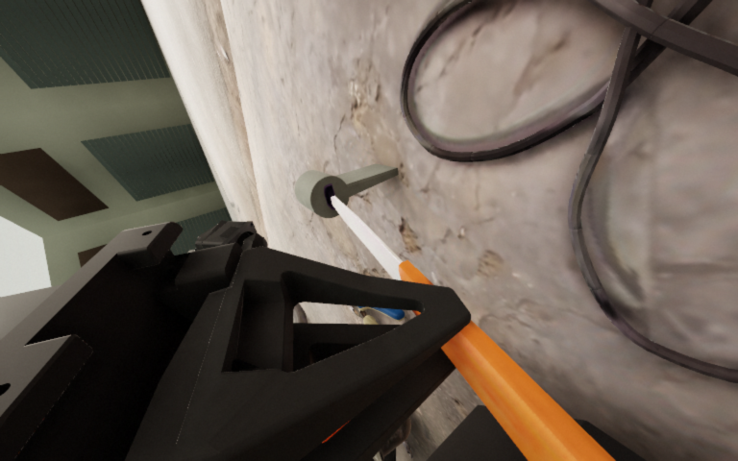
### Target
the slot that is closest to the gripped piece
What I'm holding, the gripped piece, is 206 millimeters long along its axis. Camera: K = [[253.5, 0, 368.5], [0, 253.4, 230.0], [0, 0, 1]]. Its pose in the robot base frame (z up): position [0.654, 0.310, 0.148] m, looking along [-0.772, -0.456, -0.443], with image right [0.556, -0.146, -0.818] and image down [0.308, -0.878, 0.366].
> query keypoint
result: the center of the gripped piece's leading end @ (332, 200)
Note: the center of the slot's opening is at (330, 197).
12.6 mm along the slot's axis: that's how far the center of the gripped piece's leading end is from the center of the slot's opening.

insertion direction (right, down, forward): [-0.56, -0.31, 0.77]
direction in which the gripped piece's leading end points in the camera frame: [-0.43, -0.45, 0.78]
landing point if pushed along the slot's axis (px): (325, 197)
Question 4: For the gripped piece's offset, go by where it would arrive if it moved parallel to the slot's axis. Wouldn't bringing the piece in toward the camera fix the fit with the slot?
No
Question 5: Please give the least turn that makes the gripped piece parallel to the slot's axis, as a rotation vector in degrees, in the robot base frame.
[0, 9, 6]
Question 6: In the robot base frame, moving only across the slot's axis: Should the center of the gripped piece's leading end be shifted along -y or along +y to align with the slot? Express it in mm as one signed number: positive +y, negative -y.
-2
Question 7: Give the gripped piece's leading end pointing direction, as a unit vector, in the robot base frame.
[-0.98, 0.10, -0.16]
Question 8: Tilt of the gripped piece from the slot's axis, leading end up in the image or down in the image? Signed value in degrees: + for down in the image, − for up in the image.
-10
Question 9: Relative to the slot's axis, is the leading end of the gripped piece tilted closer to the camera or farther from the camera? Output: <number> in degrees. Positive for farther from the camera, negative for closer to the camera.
3
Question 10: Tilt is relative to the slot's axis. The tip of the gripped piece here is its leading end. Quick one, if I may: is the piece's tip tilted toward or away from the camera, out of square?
Away
